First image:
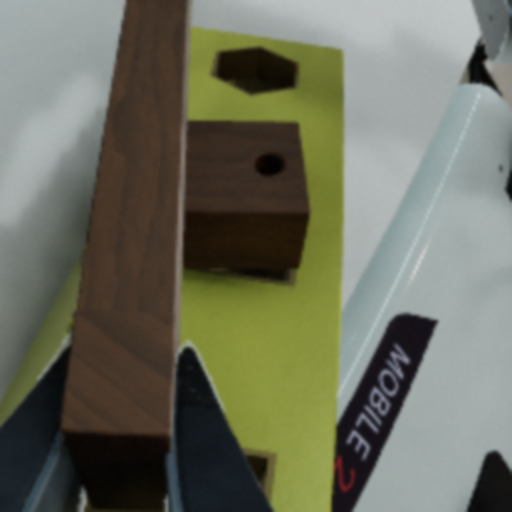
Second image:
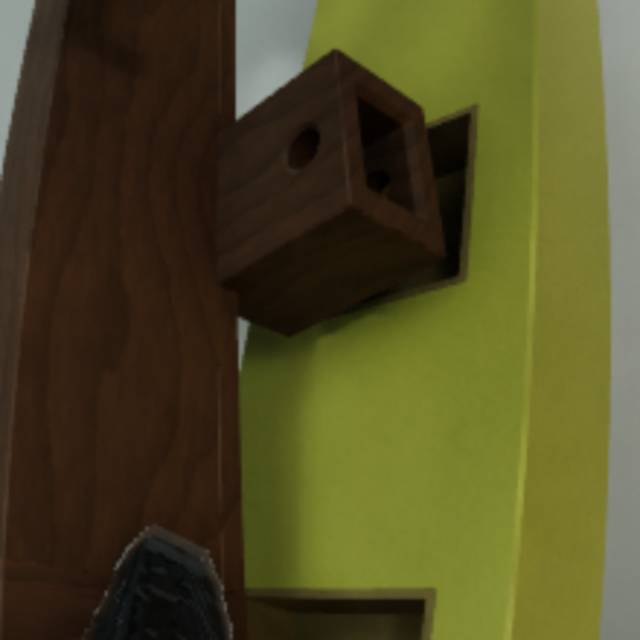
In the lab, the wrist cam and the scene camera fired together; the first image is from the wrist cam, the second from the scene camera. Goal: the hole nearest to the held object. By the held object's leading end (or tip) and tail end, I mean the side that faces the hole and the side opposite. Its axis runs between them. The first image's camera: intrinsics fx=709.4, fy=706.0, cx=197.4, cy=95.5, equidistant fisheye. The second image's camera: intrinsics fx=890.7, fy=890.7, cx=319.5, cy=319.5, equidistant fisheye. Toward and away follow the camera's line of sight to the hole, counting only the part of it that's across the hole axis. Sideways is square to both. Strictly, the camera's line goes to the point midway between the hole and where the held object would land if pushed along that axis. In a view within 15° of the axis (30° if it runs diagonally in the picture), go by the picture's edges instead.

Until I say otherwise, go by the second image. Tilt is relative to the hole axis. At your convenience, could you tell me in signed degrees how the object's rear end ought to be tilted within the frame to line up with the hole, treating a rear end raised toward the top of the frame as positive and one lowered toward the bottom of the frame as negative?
+7.0°

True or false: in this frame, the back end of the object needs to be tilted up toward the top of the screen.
True

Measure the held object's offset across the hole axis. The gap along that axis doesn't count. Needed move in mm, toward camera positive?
-4 mm

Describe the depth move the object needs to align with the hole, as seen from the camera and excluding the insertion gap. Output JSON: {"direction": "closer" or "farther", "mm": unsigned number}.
{"direction": "farther", "mm": 4}

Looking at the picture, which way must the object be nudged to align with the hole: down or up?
Up

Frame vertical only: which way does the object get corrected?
Toward the top

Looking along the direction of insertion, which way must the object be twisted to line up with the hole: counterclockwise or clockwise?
clockwise

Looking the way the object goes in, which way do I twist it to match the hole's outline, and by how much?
Clockwise, 9.3°
